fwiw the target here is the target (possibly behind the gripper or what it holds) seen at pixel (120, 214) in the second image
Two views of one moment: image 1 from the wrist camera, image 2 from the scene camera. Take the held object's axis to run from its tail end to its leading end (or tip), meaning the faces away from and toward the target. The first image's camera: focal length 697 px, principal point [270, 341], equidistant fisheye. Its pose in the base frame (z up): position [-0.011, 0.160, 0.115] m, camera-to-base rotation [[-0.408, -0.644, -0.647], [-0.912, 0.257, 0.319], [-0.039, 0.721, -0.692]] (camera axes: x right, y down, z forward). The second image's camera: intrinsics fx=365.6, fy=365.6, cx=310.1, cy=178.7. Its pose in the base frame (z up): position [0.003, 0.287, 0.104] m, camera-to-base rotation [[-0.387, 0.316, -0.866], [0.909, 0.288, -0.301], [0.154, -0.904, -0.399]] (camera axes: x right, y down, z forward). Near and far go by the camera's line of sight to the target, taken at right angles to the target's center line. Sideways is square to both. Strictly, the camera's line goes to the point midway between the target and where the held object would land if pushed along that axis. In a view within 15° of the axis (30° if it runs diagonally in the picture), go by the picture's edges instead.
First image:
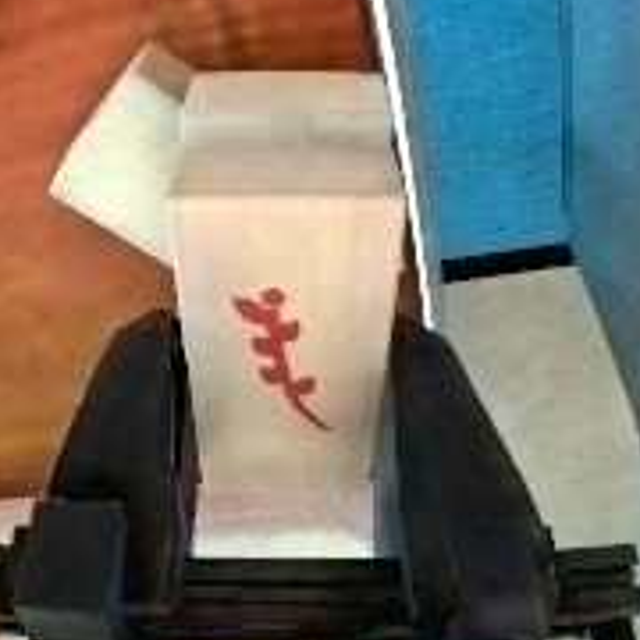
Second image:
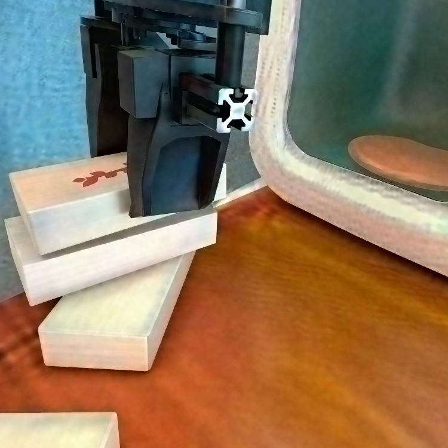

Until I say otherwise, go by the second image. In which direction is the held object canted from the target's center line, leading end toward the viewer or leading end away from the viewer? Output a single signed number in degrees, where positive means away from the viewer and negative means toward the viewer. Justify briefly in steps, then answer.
If it were straight, the held object would be seen about 61° from end-on
It's seen about 61° from end-on
Its tail end leans 61 - 61 = 0°
So: 0
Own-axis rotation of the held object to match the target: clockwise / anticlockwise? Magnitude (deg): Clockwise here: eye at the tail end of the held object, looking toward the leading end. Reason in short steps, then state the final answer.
Across its leading end, its midline runs from [28, 232] to [208, 183]
Matched to the target, that would run from [28, 232] to [207, 183]
So it's rolled about 0°
So: 0 degrees
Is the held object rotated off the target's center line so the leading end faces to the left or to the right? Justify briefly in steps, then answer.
Leading end at [131, 204]
10 mm back along its center line: [128, 179]
If it were straight, that would be at [130, 179]
The difference has a component of 2.3 px to the left
At about 3.22 px/mm, that's 2.3 / 3.22 = 0.7 mm
Its tail end leans asin(0.7 / 10) = 4° that way, so its leading end points to the right
So: right
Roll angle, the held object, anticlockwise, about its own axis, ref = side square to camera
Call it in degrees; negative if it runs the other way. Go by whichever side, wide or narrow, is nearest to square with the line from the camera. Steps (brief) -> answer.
Across its leading end, its midline runs from [28, 232] to [208, 183]
Square to the camera, that would run from [27, 218] to [216, 192]
So it's rolled about 16° anticlockwise
So: +16
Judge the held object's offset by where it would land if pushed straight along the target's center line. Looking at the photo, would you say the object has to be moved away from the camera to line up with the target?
No
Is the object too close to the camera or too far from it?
Too far
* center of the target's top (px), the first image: [287, 282]
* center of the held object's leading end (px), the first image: [286, 313]
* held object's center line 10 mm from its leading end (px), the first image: [286, 355]
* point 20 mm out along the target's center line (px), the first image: [284, 376]
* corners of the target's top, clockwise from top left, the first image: [176, 114], [397, 115], [364, 402], [210, 400]
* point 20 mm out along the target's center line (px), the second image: [117, 162]
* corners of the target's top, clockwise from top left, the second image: [2, 217], [182, 182], [218, 212], [20, 266]
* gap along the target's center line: 3.2 mm
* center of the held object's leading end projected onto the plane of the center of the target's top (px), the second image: [131, 212]
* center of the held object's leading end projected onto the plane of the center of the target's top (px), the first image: [287, 300]
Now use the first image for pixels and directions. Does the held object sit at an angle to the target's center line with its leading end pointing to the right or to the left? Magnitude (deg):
1 degree left
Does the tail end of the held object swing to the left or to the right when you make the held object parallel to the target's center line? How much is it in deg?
1 degree left
